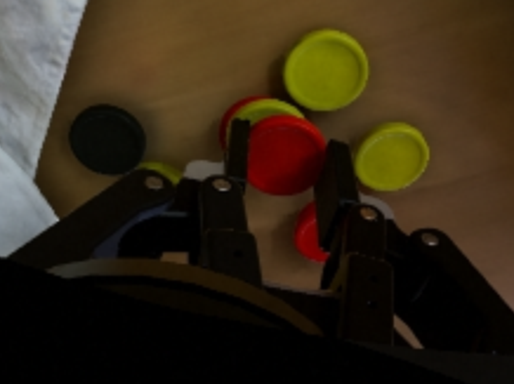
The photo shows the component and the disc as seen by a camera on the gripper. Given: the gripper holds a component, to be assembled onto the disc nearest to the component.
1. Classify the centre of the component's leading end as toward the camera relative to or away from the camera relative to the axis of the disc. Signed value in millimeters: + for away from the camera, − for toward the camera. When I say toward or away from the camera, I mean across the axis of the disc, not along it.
-1.8

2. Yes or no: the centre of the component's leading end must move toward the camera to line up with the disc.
No

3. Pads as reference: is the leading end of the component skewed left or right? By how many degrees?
Unclear from this view: somewhere between 11 deg left and 24 deg right. A closer look or another angle would help.
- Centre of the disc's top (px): (268, 142)
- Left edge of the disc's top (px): (225, 144)
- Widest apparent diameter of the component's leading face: 88 px
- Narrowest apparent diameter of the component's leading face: 75 px
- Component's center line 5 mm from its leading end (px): (282, 159)
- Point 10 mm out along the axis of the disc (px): (268, 157)
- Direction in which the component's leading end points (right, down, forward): [-0.06, -0.37, 0.93]
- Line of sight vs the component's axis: 31 deg
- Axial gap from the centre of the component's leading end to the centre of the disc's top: 10.0 mm
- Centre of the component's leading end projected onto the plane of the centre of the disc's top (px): (281, 137)
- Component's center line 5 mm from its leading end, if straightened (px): (283, 160)
